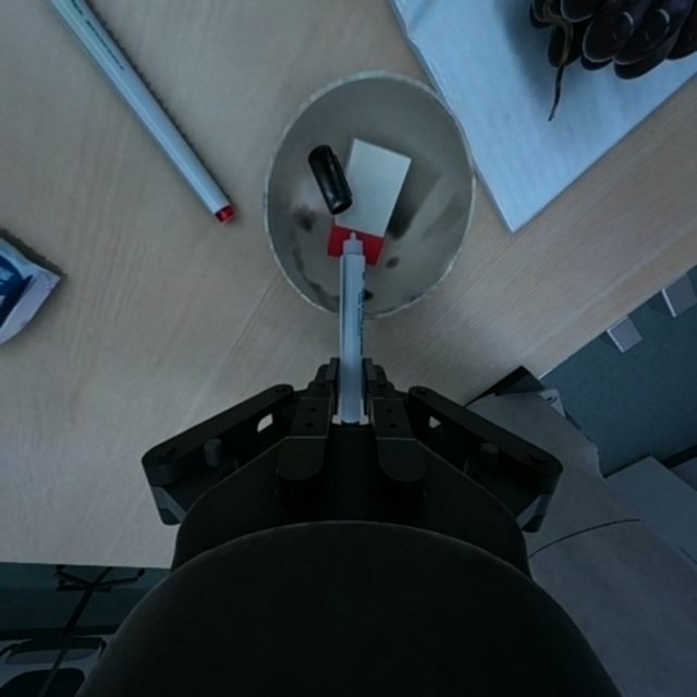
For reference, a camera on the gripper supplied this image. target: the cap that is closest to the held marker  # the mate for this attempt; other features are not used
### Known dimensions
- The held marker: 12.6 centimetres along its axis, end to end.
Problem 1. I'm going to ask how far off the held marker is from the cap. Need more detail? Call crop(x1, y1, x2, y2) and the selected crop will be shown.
crop(280, 190, 430, 340)
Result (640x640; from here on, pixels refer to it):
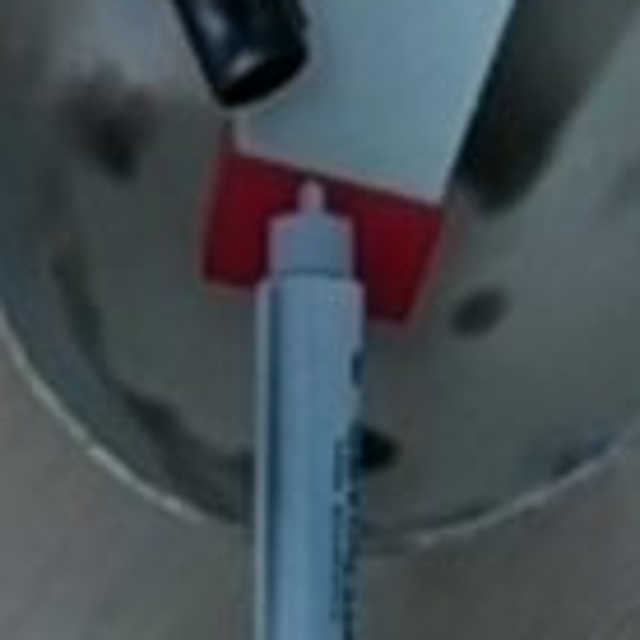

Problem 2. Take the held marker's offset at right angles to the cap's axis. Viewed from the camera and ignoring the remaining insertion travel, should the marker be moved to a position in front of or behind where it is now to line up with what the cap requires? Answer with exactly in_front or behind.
behind

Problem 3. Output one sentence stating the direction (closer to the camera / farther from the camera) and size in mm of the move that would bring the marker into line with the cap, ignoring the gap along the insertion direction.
Move it 4.9 mm farther from the camera.

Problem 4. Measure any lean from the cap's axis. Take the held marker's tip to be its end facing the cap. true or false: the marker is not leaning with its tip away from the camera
false

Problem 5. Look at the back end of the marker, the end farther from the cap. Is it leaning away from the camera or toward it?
Toward it

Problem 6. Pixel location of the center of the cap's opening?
[264, 81]

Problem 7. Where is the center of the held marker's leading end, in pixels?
[312, 183]

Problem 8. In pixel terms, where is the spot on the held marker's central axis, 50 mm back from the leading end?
[306, 545]

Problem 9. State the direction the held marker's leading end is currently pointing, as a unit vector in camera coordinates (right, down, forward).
[0.01, -0.98, -0.22]

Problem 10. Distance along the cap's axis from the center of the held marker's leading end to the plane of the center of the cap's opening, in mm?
15.9 mm

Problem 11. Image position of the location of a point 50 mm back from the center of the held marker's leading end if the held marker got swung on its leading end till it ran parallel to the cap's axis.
[450, 514]
